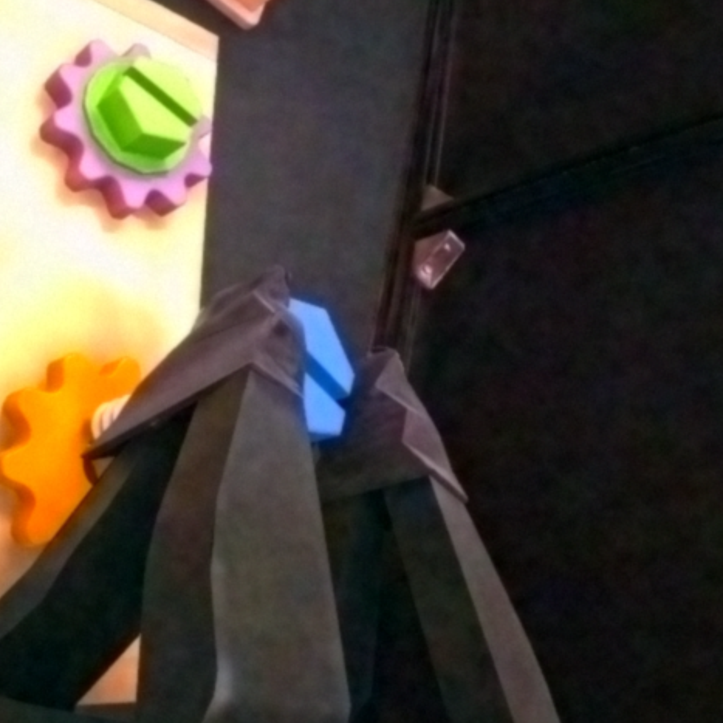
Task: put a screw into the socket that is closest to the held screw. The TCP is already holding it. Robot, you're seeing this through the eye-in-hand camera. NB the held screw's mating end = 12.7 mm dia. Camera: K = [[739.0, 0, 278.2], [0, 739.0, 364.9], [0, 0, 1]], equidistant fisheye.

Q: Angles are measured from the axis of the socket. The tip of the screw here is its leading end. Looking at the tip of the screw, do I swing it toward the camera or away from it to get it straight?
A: Away

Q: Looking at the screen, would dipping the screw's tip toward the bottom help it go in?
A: No

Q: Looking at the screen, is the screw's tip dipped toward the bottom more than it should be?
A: Yes

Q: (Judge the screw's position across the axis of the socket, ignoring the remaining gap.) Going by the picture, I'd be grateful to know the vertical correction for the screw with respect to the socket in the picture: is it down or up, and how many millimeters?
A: Down, 8.4 mm

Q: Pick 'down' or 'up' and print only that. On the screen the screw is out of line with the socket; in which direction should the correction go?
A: down

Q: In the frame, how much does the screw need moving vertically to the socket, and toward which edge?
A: 8.4 mm, toward the bottom edge
